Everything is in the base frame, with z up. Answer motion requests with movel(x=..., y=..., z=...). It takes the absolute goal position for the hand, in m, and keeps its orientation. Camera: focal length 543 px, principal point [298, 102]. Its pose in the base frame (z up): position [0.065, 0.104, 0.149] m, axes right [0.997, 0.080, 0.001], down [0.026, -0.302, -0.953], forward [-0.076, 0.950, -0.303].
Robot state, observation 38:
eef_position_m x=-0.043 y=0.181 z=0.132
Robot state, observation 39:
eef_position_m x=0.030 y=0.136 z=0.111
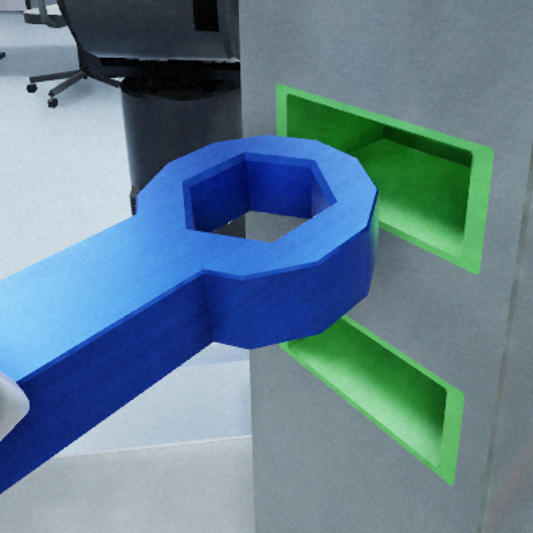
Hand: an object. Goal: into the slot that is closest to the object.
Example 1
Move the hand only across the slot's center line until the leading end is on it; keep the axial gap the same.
movel(x=0.030, y=0.136, z=0.111)
